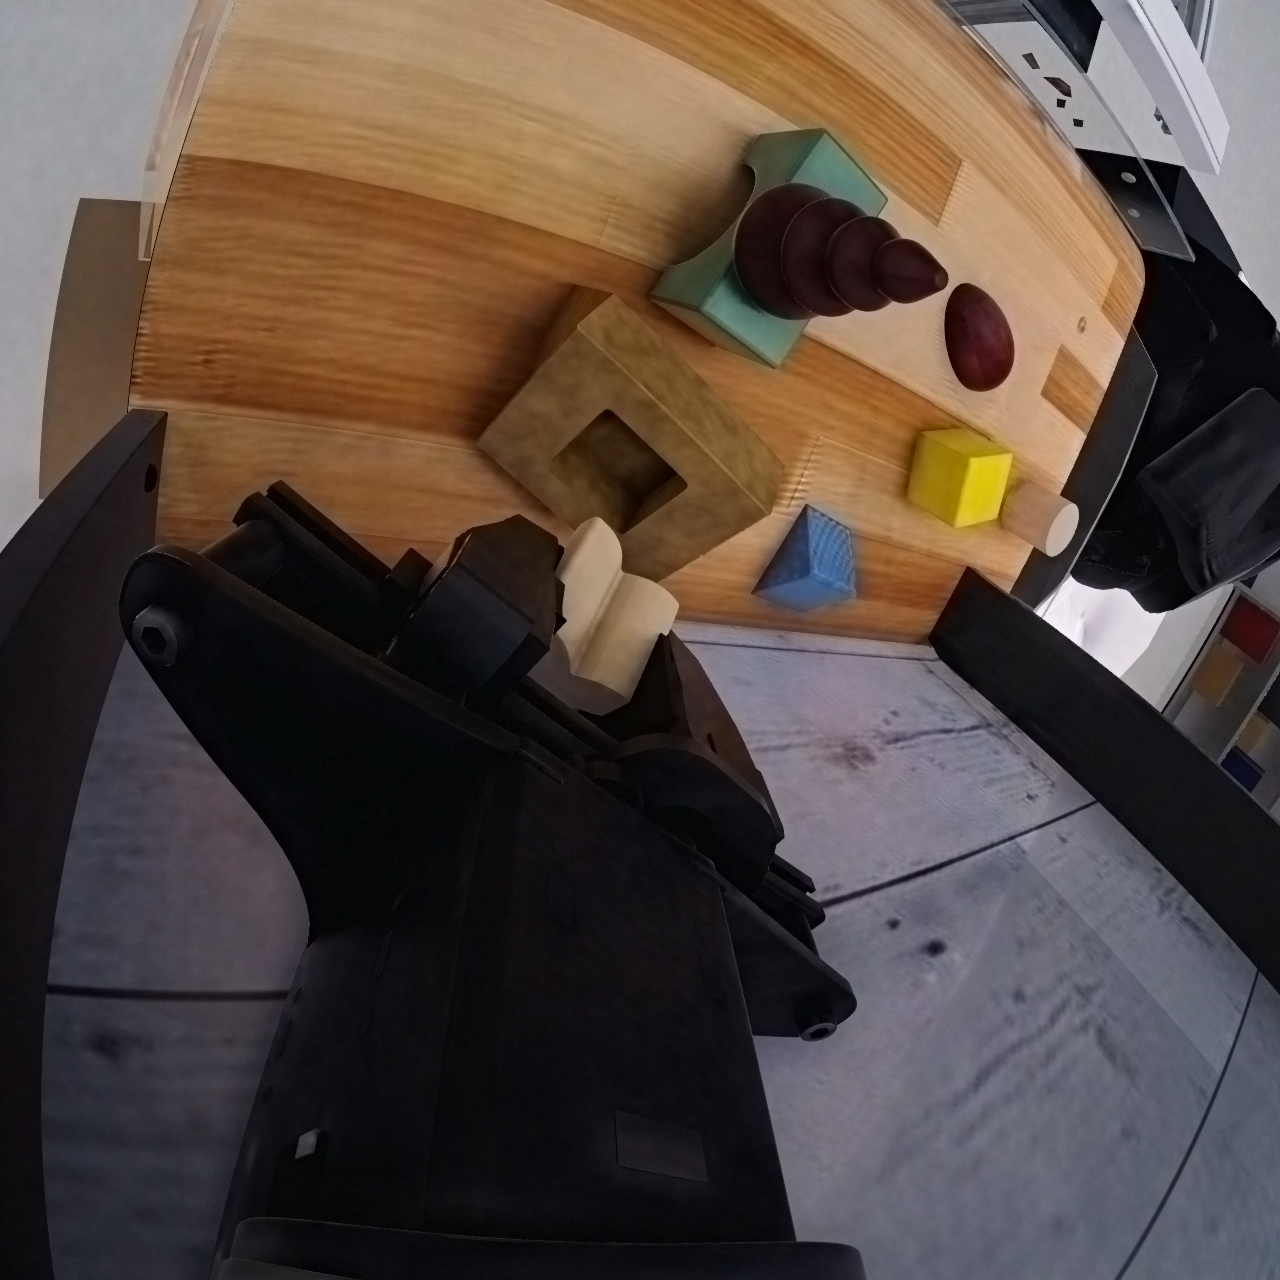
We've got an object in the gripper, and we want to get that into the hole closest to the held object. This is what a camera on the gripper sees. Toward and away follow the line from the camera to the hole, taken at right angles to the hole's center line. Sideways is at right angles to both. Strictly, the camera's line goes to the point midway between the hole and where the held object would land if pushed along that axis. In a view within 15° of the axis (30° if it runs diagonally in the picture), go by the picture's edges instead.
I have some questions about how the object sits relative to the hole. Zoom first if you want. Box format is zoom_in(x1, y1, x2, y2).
zoom_in(410, 340, 850, 780)
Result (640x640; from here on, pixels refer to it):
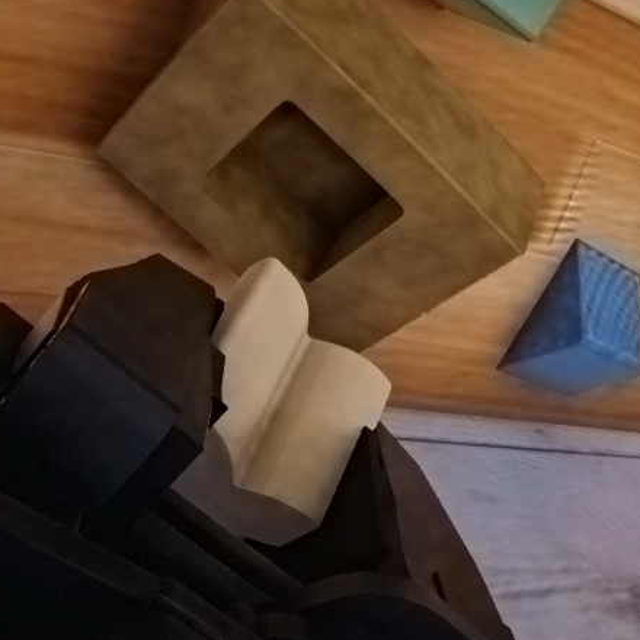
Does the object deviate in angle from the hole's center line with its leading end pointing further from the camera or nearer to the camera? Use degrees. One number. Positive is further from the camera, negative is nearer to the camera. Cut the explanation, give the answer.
-0.5
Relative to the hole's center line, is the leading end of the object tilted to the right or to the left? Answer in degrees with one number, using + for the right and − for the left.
-0.7
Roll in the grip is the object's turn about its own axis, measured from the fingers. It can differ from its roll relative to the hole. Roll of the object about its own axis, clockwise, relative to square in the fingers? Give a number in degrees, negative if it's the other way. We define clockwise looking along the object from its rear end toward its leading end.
8.0
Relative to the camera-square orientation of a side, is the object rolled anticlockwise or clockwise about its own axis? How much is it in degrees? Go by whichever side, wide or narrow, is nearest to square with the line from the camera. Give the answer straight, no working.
Clockwise, 26.4 degrees
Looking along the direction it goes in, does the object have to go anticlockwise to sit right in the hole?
Yes
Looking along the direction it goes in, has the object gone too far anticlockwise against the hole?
No
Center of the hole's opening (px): x=297, y=197
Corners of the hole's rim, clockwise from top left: x=195, y=184, x=287, y=96, x=408, y=212, x=307, y=285
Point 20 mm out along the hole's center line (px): x=248, y=273
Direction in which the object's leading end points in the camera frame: [0.31, -0.72, 0.62]
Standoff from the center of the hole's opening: 31.2 mm
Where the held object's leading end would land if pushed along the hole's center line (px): x=345, y=220
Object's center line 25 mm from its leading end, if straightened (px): x=195, y=493
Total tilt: 0.9 degrees
